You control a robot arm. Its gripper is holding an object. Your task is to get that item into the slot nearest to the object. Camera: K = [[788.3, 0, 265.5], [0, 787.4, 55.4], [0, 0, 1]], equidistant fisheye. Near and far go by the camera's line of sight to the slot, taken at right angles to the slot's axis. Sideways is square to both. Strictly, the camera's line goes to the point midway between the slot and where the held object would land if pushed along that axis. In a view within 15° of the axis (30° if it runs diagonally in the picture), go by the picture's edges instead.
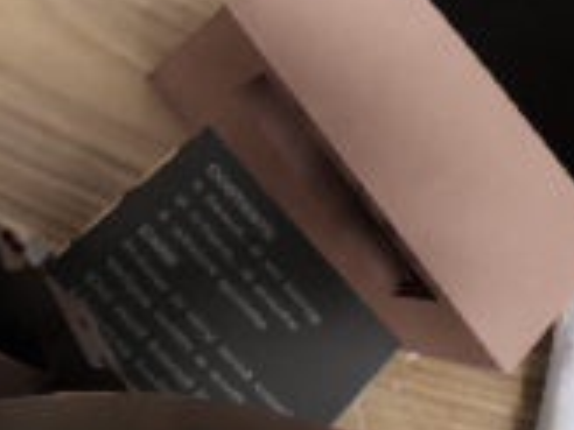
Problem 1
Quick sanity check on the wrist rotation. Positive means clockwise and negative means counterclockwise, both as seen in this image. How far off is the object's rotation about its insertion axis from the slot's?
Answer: -3°
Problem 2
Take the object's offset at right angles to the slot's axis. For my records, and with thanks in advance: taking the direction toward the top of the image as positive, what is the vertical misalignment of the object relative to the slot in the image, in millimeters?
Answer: -2 mm
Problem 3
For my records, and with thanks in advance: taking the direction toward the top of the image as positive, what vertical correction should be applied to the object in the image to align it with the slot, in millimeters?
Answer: +2 mm
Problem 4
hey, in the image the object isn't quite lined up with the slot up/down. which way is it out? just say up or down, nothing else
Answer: down
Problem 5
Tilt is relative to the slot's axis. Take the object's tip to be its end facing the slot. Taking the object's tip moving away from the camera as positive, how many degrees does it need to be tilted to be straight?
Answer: -3°
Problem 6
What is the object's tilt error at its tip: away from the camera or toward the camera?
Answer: The tip is off by 3° away from the camera.
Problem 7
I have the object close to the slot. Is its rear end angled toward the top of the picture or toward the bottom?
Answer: Bottom
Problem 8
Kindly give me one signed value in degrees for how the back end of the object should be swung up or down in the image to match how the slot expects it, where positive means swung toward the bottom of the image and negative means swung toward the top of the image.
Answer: -3°
